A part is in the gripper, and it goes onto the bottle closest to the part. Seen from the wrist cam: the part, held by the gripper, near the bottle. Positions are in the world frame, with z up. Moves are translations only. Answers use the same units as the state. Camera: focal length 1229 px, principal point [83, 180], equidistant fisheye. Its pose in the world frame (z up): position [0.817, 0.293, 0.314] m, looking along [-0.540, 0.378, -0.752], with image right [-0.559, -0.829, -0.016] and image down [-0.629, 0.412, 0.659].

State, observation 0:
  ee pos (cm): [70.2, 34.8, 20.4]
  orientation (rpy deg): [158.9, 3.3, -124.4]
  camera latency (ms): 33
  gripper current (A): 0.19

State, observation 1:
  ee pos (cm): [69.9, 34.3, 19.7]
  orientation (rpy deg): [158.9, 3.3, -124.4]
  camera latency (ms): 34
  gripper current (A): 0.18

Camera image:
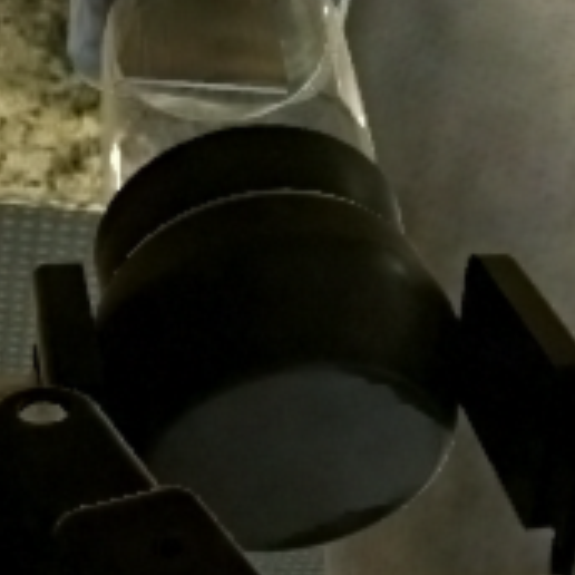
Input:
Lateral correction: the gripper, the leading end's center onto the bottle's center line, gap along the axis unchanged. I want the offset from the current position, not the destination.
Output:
[0.2, -0.1, 0.0]
